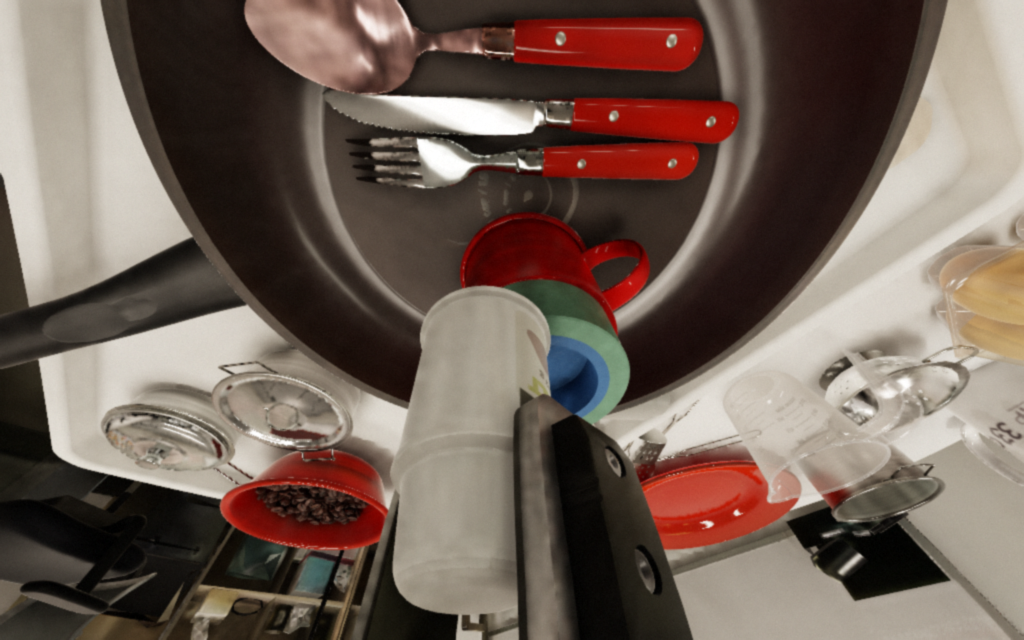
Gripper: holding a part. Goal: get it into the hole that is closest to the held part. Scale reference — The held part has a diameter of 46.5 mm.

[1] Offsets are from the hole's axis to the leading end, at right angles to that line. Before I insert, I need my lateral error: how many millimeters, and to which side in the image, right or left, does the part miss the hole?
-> 20.5 mm, left

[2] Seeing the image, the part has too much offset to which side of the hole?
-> The left

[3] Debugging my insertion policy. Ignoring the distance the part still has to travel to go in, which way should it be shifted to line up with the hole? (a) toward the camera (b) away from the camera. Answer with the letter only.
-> b

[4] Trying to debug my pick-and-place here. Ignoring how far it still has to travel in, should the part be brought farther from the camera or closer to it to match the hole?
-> Farther
